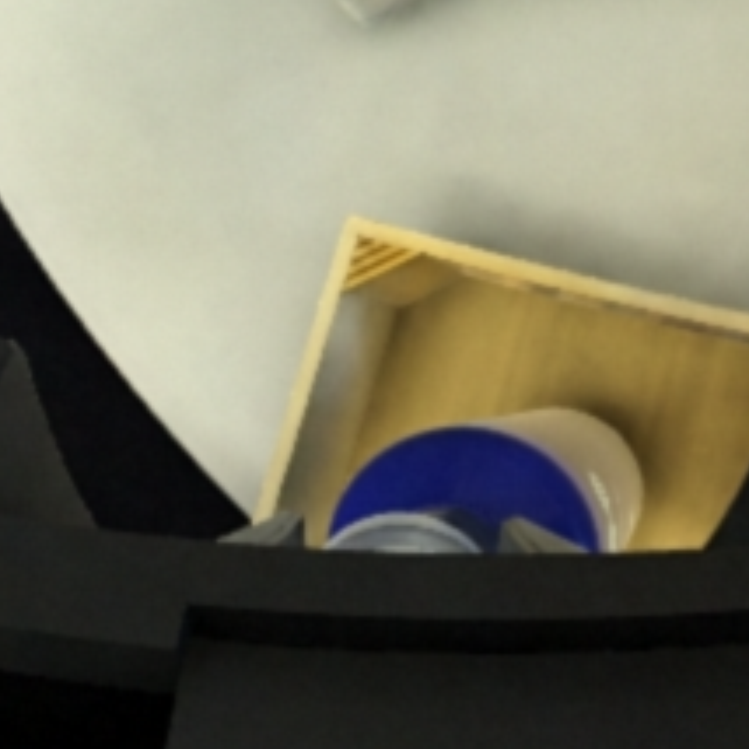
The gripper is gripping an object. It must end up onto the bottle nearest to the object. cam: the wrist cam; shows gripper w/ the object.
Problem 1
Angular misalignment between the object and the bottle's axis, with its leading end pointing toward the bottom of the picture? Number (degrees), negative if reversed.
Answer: +1

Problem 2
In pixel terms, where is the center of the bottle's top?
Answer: (427, 583)

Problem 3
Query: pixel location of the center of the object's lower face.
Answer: (400, 606)

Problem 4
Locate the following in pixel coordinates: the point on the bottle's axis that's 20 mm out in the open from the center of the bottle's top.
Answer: (395, 605)

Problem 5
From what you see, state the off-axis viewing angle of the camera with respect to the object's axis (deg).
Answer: 10°

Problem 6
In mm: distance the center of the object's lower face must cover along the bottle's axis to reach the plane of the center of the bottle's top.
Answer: 17.6 mm

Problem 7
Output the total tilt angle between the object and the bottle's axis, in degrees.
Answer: 15°
